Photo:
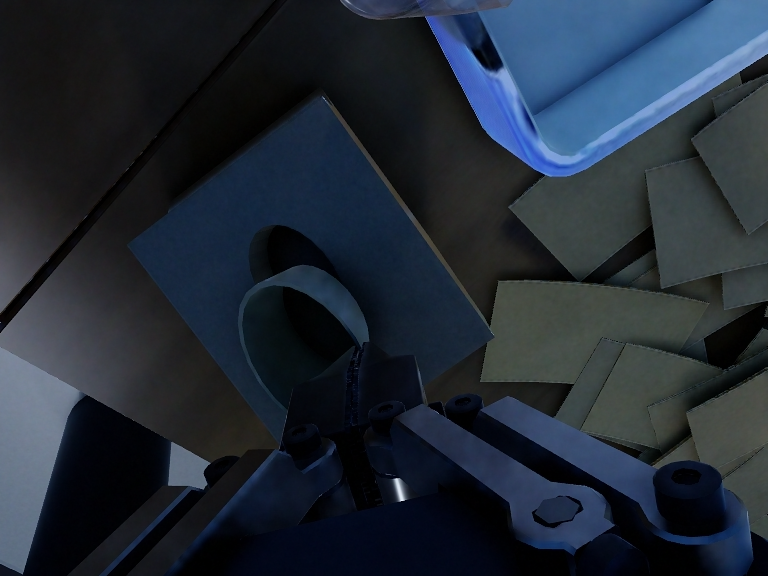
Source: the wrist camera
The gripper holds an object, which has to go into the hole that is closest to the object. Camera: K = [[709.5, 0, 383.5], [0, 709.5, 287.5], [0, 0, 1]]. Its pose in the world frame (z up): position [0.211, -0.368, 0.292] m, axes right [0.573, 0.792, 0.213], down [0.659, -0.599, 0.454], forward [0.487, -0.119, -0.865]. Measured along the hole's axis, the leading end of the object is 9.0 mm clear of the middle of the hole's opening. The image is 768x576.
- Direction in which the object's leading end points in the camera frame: [0.02, -0.20, 0.98]
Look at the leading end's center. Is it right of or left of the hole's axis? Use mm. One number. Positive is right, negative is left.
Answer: 9.9
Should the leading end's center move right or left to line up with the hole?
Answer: Left
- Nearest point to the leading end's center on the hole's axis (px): (293, 287)
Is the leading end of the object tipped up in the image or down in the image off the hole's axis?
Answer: Up
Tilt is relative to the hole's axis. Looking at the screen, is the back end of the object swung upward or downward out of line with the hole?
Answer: downward
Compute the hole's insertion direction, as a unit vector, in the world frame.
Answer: [0.41, 0.00, -0.91]
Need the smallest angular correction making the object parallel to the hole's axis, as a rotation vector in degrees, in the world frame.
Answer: [-1, -3, 0]
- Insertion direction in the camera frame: [0.04, -0.14, 0.99]
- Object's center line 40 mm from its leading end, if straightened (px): (305, 343)
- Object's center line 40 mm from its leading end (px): (310, 352)
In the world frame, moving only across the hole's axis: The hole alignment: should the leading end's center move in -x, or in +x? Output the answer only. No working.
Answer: -x
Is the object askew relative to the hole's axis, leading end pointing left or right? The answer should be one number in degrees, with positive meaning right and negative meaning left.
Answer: -2
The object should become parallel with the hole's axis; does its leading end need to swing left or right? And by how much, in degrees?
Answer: Right, 2°
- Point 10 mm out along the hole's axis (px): (292, 287)
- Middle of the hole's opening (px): (298, 283)
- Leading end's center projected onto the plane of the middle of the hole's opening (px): (328, 310)
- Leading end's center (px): (325, 315)
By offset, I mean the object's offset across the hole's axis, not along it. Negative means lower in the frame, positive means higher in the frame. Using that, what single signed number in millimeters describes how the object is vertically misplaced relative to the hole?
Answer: -8.8 mm
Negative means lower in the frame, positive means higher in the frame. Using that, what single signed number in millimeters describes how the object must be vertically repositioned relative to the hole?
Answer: +8.8 mm
